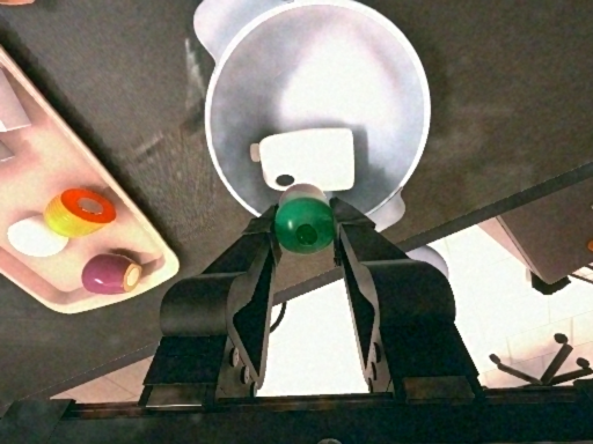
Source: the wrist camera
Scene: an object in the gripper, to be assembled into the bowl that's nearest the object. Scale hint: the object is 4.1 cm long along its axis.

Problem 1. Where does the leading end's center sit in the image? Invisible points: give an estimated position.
(303, 205)
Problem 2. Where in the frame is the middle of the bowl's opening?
(318, 137)
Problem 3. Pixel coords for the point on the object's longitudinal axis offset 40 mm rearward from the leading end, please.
(306, 239)
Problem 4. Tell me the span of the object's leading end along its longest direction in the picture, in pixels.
48 px
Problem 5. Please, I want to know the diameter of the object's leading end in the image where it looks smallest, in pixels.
44 px
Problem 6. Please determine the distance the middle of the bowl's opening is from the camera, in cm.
15.3 cm
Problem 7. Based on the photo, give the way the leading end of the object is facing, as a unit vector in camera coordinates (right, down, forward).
[-0.01, -0.43, 0.90]
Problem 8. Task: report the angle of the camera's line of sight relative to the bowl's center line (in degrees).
14 degrees
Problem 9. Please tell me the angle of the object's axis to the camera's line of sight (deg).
22 degrees
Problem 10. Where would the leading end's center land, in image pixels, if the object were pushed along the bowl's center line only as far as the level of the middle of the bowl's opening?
(302, 196)
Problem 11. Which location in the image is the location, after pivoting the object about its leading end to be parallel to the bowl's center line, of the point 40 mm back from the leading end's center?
(307, 246)
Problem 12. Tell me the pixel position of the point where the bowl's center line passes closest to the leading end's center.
(320, 143)
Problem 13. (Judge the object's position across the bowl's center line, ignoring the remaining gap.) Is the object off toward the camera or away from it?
away
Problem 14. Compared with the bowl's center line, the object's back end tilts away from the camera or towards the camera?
Towards
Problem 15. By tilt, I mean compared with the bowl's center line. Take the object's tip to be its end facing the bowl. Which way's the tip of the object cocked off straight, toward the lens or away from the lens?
Away
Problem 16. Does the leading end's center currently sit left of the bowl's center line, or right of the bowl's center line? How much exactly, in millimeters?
Left, 16.4 mm
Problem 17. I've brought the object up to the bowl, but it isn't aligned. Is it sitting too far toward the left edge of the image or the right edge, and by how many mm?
The left edge, 16.4 mm
